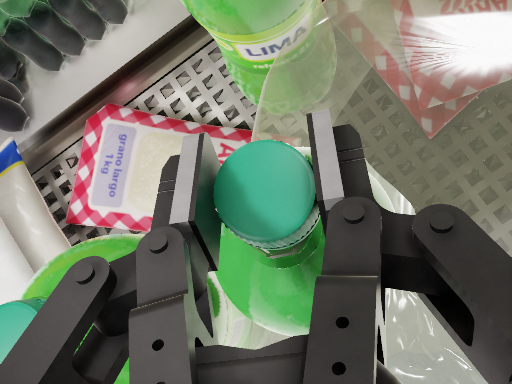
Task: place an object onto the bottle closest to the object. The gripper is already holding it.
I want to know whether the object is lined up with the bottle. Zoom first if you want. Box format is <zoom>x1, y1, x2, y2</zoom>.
<zoom>200, 120, 380, 300</zoom>
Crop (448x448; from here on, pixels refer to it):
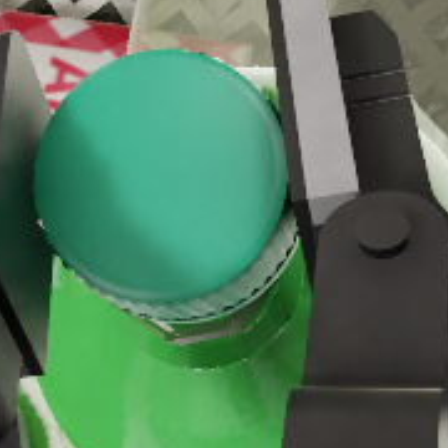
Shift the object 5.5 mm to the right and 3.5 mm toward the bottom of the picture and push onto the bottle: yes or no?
No. That move goes the wrong way. Move the object 5.5 mm to the left and 3.5 mm toward the bottom of the picture. Then push it straight on.
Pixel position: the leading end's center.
(182, 198)
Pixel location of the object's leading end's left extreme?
(61, 202)
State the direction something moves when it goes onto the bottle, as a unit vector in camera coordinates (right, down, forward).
[0.21, 0.16, 0.96]
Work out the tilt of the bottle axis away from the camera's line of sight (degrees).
11.9°
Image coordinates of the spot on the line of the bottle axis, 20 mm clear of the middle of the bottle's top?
(156, 237)
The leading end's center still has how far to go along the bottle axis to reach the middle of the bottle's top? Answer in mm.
Hard to tell when looking along the axis: roughly 13 to 34 mm. A look from the side would settle it.
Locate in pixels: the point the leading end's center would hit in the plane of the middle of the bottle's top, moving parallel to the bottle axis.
(219, 230)
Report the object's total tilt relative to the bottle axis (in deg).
1.9°
